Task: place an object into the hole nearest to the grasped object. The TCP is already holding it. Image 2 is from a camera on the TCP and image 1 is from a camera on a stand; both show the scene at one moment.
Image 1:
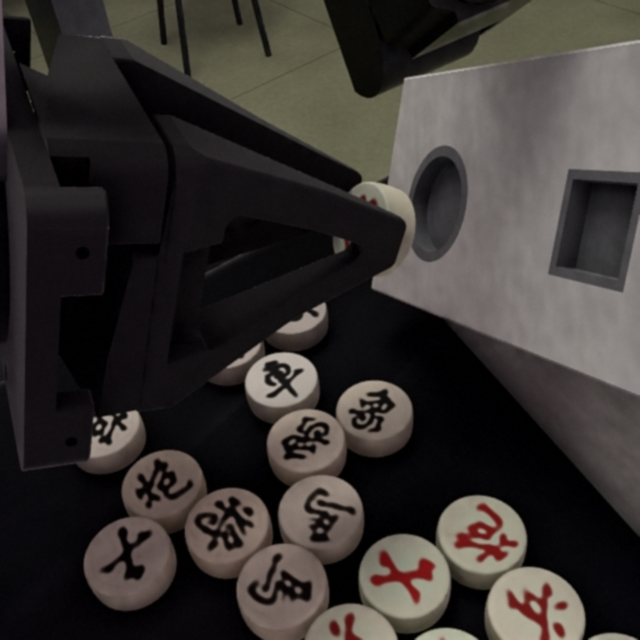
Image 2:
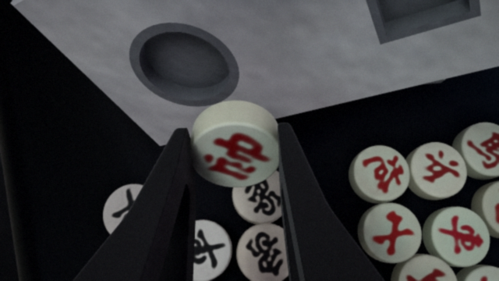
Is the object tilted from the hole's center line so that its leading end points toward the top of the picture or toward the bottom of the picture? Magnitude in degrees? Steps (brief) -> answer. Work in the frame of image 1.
Leading end at (386, 233)
10 mm back along its center line: (359, 226)
If it were straight, that would be at (355, 229)
The difference has a component of 3.1 px toward the top of the picture
At about 3.5 px/mm, that's 3.1 / 3.5 = 0.9 mm
Its back end leans asin(0.9 / 10) = 5° that way, so its leading end points toward the bottom of the picture
Answer: Down, 5°

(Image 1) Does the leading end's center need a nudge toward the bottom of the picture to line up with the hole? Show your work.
Leading end at (386, 233), hole at (435, 204)
Gap along the axis ≈ 25.3 mm
Pushed straight in, it lands at (459, 242)
Its miss has a component of 34.5 px toward the bottom of the picture
Scale that way ≈ 3.2 px/mm
Offset = 34.5 / 3.2 = 10.8 mm
Answer: No

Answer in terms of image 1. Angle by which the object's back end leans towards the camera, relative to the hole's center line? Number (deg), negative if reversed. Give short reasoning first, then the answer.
If it were straight, the object would be seen about 63° from end-on
It's seen about 52° from end-on
Its back end leans 63 - 52 = 11° nearer to the camera, so its leading end points further from the camera
Answer: 11

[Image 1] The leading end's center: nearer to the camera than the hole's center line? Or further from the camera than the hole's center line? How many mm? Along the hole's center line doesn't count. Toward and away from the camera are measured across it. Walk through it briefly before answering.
Image 1: leading end at (386, 233), hole at (435, 204)
Image 2: leading end at (236, 133), hole at (184, 69)
Let g be the gap along the axis, d the offset away from image 1's camera, and s the offset downward in image 1
s ≈ 10.8 mm
In image 1 it looks 12.5 mm out along the axis: 0.87 g + 0.5 d - 0.01 s = 12.5
In image 2 it looks 20.4 mm across the axis (right is positive): -0.66 d + 0.75 s = 20.4
Solving: g = 25.2 mm, d = -18.6 mm
Answer: Nearer, 18.6 mm
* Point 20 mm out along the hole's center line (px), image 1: (380, 196)
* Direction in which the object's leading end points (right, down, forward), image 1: [0.82, 0.12, 0.57]
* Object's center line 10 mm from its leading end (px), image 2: (235, 157)
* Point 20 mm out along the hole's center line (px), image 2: (170, 112)
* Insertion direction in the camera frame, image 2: [0.12, -0.79, 0.60]
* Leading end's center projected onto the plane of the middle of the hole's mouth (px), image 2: (246, 75)
